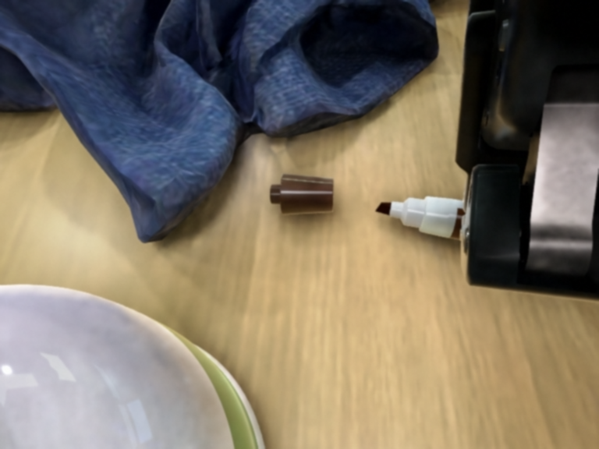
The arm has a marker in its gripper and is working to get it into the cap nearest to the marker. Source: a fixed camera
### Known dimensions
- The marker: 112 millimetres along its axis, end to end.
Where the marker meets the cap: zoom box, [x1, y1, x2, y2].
[320, 140, 460, 280]
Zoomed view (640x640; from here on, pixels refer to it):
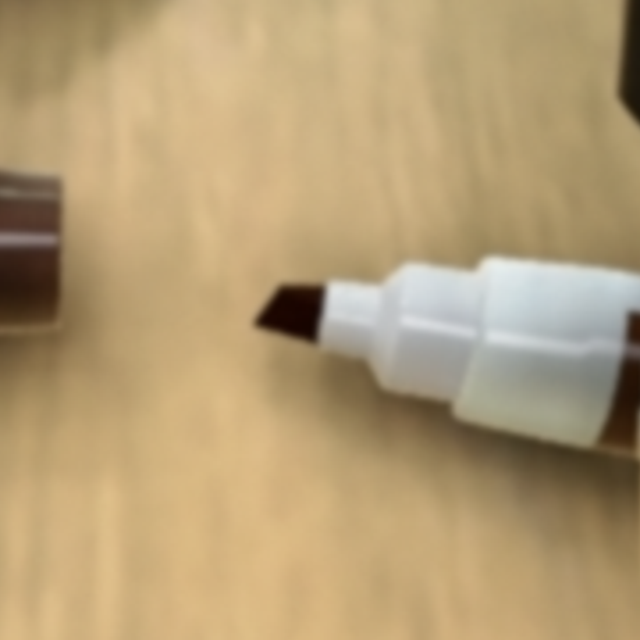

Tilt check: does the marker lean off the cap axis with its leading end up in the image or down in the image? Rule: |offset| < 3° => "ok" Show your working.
Leading end at (255, 308)
30 mm back along its center line: (569, 358)
If it were straight, that would be at (566, 314)
The difference has a component of 42.9 px down in the image
At about 10.36 px/mm, that's 42.9 / 10.36 = 4.1 mm
Its tail end leans asin(4.1 / 30) = 8° that way, so its leading end points up in the image
So: Up

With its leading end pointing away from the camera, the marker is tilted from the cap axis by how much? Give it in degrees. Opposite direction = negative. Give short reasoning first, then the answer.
If it were straight, the marker would be seen about 96° from end-on
It's seen about 89° from end-on
Its tail end leans 96 - 89 = 7° toward the camera, so its leading end points away from the camera
So: +7

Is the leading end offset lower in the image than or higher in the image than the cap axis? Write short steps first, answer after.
Leading end at (255, 308), cap at (60, 251)
Gap along the axis ≈ 19.5 mm
Pushed straight in, it lands at (59, 303)
Its miss has a component of 52.2 px down in the image
Scale that way ≈ 10.04 px/mm
Offset = 52.2 / 10.04 = 5.2 mm
So: Lower

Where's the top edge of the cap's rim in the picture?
(62, 181)

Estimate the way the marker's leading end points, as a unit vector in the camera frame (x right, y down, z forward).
[-0.97, -0.17, 0.19]
